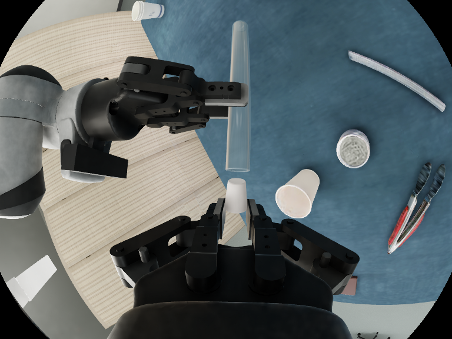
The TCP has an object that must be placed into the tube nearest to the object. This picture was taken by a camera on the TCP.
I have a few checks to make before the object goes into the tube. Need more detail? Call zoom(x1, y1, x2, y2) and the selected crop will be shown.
zoom(180, 130, 280, 230)
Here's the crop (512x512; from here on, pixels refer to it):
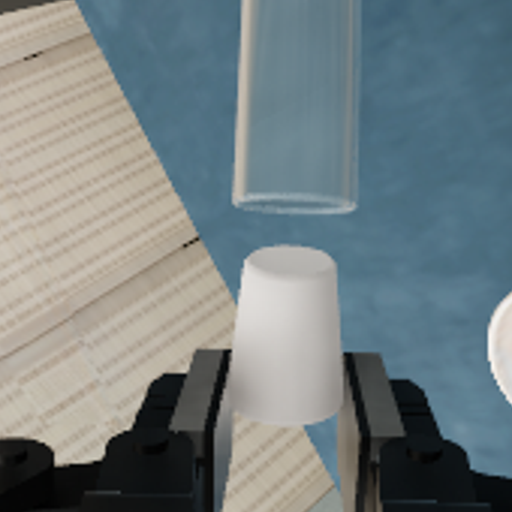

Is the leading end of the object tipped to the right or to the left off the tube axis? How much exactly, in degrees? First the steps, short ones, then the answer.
Leading end at (290, 259)
20 mm back along its center line: (286, 367)
If it were straight, that would be at (285, 380)
The difference has a component of 0.5 px to the right
At about 5.9 px/mm, that's 0.5 / 5.9 = 0.1 mm
Its tail end leans asin(0.1 / 20) = 0° that way
=> 0 deg

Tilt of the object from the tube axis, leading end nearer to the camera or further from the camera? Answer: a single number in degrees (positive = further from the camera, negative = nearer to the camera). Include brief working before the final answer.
If it were straight, the object would be seen about 87° from end-on
It's seen about 110° from end-on
Its tail end leans 110 - 87 = 23° further from the camera, so its leading end points nearer to the camera
=> -23
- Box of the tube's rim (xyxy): [239, 200, 349, 214]
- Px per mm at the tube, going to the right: 5.9
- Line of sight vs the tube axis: 83 deg
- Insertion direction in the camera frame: [0.05, -0.99, 0.12]
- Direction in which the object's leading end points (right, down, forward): [0.01, -0.96, -0.28]
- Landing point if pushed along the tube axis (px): (292, 206)
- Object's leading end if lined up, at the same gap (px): (292, 260)
